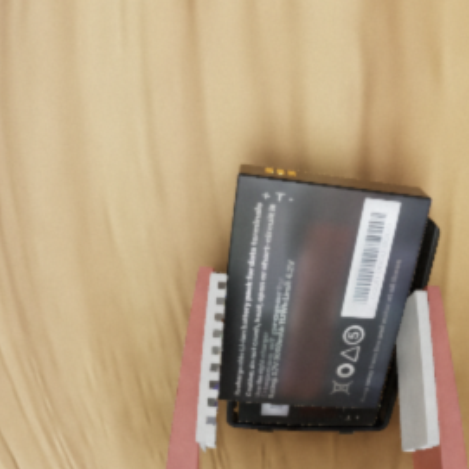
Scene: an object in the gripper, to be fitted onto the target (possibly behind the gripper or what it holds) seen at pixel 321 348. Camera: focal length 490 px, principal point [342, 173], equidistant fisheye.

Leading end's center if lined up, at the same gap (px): [323, 356]
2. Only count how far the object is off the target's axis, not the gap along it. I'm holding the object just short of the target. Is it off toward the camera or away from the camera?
It's off toward the camera.
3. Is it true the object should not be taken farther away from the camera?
No
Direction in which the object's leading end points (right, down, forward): [-0.16, -0.26, 0.95]
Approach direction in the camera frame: [-0.17, -0.26, 0.95]
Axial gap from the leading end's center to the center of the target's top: 4.4 mm
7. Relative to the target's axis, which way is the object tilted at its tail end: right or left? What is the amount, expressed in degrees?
0 degrees
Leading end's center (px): [312, 291]
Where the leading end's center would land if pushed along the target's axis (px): [310, 284]
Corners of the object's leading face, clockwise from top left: [239, 162], [421, 186], [370, 388], [218, 378]
